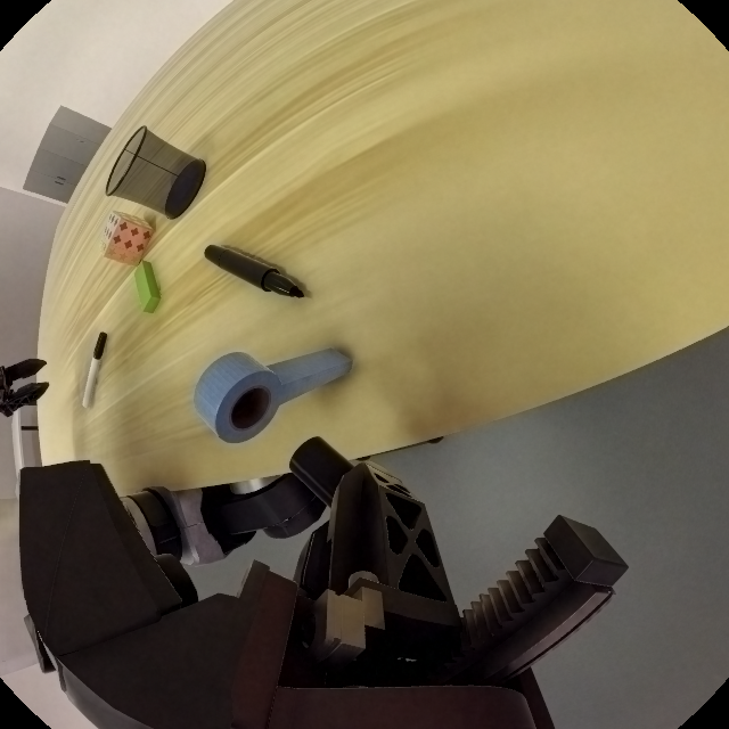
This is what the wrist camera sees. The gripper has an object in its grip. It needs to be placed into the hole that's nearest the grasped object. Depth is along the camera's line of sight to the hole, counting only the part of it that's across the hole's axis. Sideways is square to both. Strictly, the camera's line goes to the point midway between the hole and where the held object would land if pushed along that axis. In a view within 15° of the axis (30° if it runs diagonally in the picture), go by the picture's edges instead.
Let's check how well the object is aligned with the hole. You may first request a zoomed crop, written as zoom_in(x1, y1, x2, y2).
zoom_in(190, 340, 360, 510)
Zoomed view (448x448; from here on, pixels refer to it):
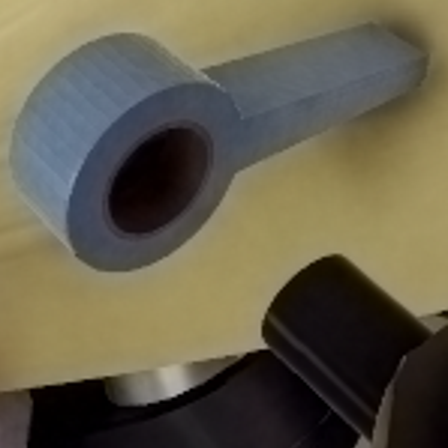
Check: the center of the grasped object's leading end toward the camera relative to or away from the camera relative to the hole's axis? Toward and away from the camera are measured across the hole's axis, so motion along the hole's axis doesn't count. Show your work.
Leading end at (305, 299), hole at (160, 182)
Gap along the axis ≈ 33.8 mm
Pushed straight in, it lands at (166, 183)
Its miss has a component of 6.0 px away from the camera
Scale that way ≈ 3.55 px/mm
Offset = 6.0 / 3.55 = 1.7 mm
So: away
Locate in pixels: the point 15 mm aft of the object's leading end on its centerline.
(375, 362)
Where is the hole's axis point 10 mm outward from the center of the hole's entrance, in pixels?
(197, 214)
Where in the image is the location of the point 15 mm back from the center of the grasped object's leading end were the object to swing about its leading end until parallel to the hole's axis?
(379, 357)
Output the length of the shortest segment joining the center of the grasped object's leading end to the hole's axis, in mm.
1.8 mm
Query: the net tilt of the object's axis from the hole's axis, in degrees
4°
